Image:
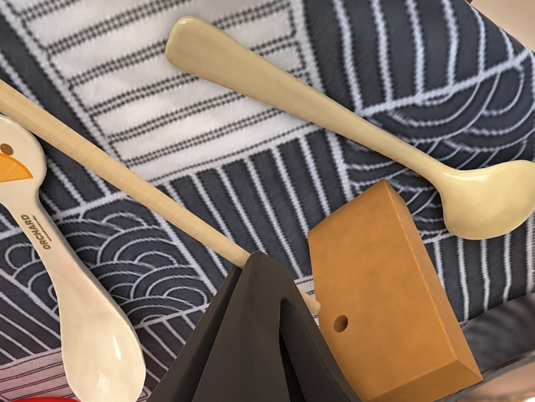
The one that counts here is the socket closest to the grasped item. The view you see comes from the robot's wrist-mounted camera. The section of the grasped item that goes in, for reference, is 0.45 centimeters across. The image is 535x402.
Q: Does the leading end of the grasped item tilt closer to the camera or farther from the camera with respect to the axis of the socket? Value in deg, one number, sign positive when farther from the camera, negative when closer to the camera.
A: +5
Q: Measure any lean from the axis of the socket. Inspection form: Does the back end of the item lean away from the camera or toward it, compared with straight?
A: The back end leans 5° toward the camera.
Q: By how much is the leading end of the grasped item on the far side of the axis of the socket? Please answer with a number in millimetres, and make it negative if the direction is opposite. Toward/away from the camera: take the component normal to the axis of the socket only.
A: +1.9
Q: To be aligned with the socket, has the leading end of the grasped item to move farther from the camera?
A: no
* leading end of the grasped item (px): (316, 308)
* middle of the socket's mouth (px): (340, 323)
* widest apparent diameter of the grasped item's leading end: 14 px
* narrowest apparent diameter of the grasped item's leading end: 10 px
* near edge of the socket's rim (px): (346, 327)
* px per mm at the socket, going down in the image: 3.1
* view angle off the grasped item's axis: 44 degrees
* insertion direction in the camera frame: [0.64, 0.56, 0.52]
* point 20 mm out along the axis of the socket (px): (301, 297)
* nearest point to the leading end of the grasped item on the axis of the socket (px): (319, 309)
